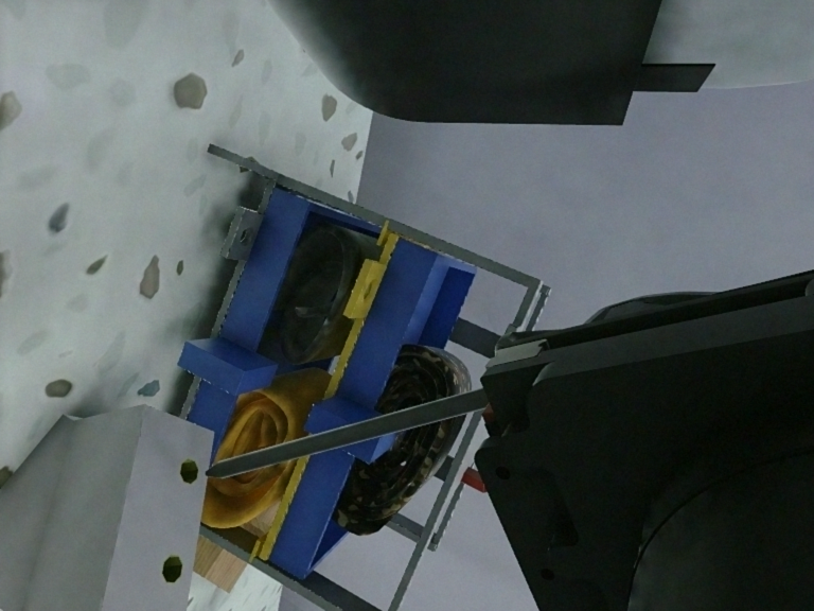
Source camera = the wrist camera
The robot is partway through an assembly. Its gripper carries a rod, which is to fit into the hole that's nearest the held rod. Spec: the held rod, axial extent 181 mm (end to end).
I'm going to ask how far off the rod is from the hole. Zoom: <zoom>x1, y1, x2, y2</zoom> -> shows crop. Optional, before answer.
<zoom>130, 410, 270, 550</zoom>
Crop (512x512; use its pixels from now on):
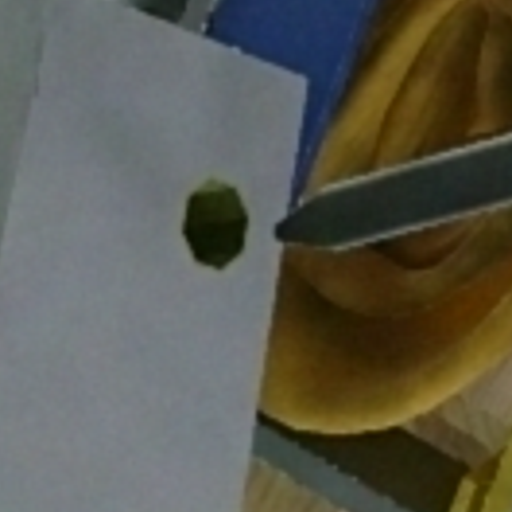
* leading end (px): (279, 232)
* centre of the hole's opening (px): (216, 224)
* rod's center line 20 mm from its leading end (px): (426, 192)
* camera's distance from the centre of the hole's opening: 26.3 cm
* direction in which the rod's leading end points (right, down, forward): [-0.87, 0.31, 0.38]
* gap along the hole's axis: 12.0 mm
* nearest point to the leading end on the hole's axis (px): (299, 210)
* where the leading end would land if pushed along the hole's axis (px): (194, 246)

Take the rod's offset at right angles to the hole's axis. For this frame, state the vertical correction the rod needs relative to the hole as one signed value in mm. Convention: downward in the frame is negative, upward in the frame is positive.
+1.9 mm

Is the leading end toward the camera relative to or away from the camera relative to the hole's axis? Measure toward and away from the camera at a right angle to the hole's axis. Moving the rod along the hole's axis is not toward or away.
toward

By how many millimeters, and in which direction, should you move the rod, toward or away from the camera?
3.3 mm away from the camera

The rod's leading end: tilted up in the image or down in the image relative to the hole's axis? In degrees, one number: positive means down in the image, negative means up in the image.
4

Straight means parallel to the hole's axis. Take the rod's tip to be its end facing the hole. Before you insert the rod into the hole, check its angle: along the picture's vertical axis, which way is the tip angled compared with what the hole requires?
Down
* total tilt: 4 degrees
